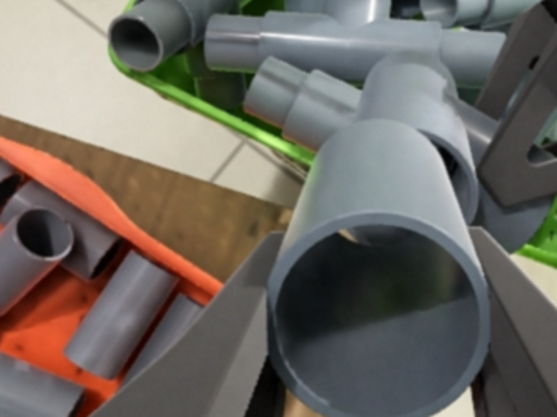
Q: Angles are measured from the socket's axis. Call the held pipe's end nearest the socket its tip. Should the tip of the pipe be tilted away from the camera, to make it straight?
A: No
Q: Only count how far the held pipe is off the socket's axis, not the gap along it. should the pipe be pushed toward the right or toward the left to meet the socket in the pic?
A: toward the right
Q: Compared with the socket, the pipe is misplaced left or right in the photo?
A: Left
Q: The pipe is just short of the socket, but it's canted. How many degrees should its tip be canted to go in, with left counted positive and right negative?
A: -2.8°
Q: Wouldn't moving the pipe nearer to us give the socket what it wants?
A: No
